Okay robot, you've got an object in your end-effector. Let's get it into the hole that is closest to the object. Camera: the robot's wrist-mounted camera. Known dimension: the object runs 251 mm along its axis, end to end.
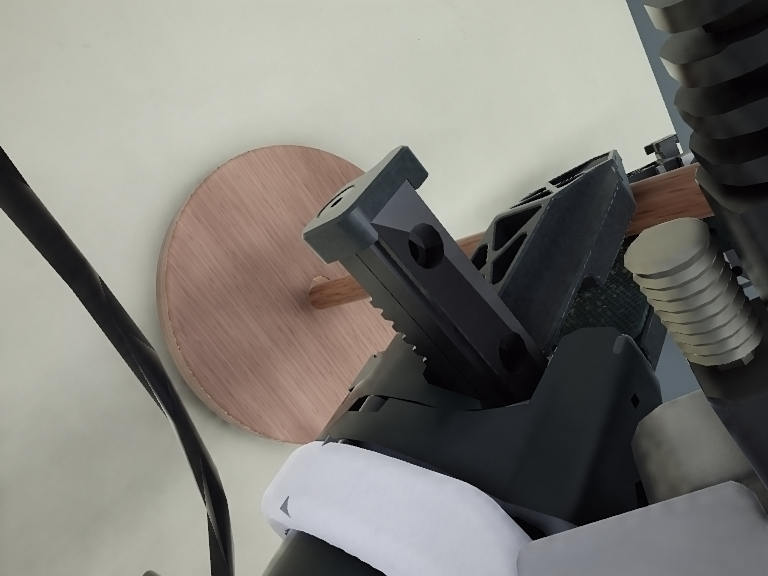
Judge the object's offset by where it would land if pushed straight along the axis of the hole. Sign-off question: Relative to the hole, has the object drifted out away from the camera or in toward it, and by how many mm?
In toward the camera, 8 mm
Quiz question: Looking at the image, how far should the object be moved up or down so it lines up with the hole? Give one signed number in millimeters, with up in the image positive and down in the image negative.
+3 mm
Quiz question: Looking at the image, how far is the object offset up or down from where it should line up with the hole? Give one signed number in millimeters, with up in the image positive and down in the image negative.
-3 mm
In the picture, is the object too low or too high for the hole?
It's too low in the picture.
